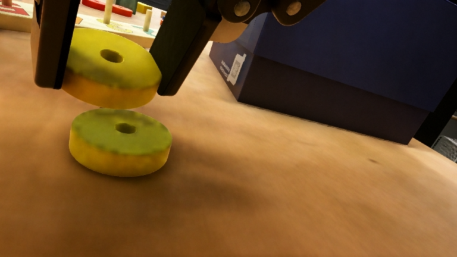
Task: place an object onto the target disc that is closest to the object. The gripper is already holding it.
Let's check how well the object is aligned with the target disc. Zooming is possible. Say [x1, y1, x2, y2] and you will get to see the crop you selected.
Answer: [0, 0, 230, 230]
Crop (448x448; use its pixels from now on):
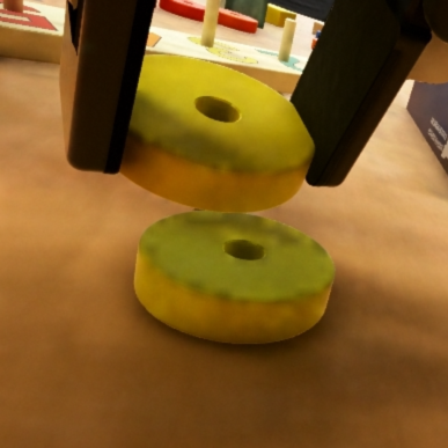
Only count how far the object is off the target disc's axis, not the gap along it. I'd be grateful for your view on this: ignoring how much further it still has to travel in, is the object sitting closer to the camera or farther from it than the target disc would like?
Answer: farther
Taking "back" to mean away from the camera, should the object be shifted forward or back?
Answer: forward
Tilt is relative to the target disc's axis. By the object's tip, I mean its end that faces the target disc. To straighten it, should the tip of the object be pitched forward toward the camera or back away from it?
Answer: The tip should be pitched forward toward the camera.
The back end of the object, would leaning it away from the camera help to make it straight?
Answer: Yes
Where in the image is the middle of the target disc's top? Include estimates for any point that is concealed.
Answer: (244, 249)
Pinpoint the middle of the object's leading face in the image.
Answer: (207, 150)
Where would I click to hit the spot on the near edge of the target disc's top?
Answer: (240, 299)
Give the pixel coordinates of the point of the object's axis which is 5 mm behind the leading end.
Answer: (213, 128)
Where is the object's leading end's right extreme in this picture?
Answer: (302, 178)
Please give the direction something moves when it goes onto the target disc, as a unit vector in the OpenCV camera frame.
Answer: [-0.32, 0.87, 0.38]
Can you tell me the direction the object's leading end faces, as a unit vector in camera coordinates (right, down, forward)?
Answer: [-0.45, 0.71, 0.54]
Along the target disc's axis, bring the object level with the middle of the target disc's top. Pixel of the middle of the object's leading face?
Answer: (195, 222)
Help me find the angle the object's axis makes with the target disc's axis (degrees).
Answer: 15°
